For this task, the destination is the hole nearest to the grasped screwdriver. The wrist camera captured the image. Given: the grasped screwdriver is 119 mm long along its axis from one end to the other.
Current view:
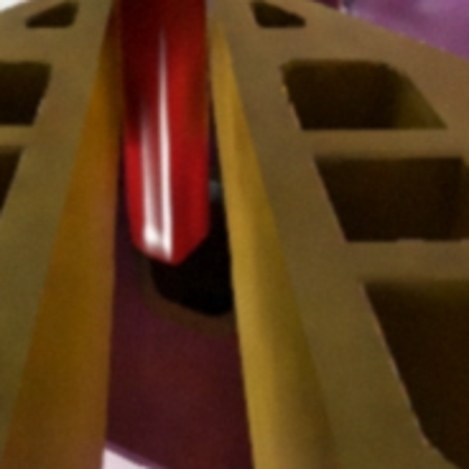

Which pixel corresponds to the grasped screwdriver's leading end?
(168, 233)
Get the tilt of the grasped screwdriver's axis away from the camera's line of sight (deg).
36°
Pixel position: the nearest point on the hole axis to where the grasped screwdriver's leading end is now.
(201, 205)
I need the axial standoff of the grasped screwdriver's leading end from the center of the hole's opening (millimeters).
7.0 mm
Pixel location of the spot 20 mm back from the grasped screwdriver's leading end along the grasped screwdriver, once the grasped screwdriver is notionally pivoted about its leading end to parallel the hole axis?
(160, 120)
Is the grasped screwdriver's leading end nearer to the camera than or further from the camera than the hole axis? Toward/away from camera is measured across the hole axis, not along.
nearer
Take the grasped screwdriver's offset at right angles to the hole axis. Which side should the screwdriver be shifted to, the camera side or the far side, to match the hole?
The far side, 3.1 mm.
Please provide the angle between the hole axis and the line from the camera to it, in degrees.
30°
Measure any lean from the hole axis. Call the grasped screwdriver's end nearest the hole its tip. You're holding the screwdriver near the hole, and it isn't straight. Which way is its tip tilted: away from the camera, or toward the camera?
toward
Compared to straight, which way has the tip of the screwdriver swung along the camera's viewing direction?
Toward the camera
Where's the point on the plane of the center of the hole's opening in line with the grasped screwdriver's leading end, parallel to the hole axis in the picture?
(171, 269)
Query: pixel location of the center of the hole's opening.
(203, 240)
